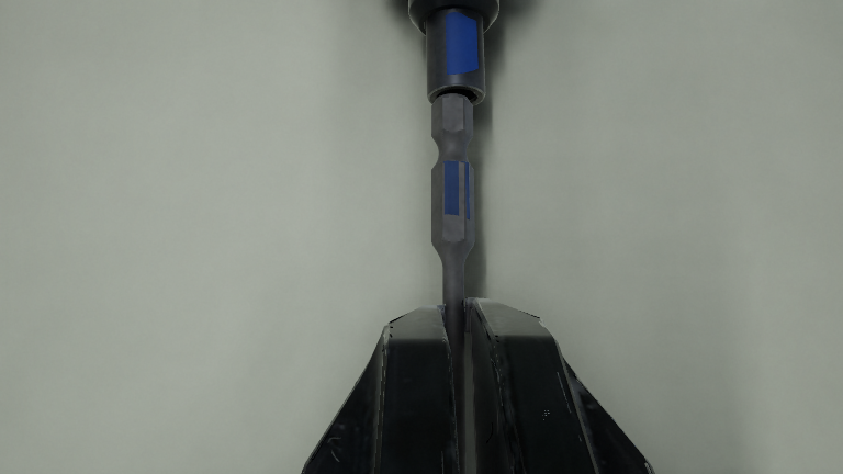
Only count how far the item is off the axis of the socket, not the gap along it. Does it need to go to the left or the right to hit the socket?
right

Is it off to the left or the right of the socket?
left

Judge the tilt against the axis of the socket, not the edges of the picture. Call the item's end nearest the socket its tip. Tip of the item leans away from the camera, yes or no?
Yes

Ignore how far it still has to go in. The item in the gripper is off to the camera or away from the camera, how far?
To the camera, 3.0 mm.
